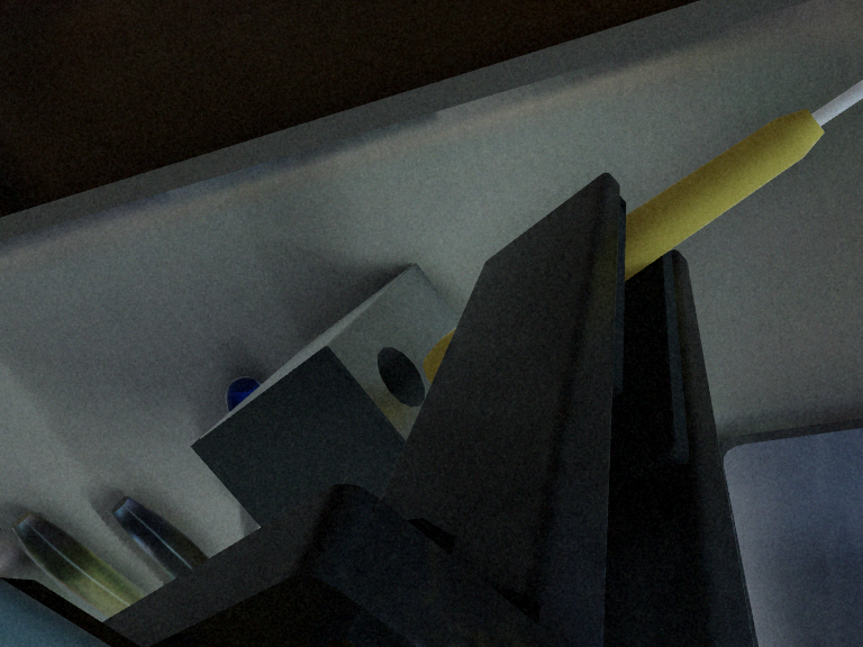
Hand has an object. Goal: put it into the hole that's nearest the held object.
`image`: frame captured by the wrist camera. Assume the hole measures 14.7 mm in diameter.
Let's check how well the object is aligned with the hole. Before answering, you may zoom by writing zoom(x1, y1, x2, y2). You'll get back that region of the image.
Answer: zoom(360, 340, 480, 460)
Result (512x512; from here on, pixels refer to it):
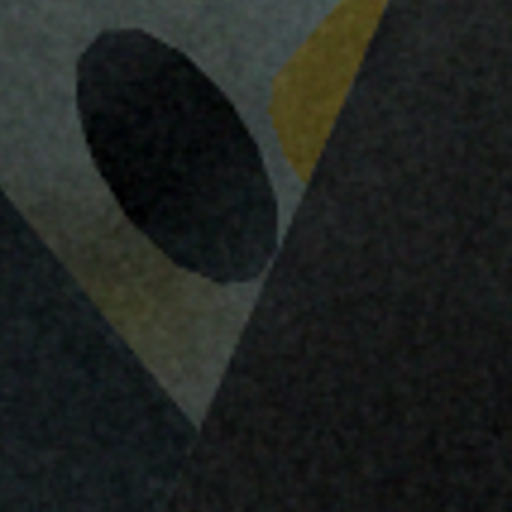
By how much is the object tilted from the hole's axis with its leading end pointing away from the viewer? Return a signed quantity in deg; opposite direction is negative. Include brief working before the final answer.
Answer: If it were straight, the object would be seen about 61° from end-on
It's seen about 54° from end-on
Its rear end leans 61 - 54 = 7° toward the viewer, so its leading end points away from the viewer
So: 7
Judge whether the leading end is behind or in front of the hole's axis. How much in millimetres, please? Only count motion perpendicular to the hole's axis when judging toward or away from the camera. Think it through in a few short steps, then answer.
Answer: Leading end at (310, 154), hole at (179, 154)
Gap along the axis ≈ 4.2 mm
Pushed straight in, it lands at (251, 192)
Its miss has a component of 39.6 px away from the viewer
Scale that way ≈ 10.13 px/mm
Offset = 39.6 / 10.13 = 3.9 mm
So: Behind, 3.9 mm
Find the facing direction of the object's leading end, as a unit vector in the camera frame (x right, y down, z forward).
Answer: [-0.67, 0.49, 0.55]
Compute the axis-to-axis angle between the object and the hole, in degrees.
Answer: 7 degrees
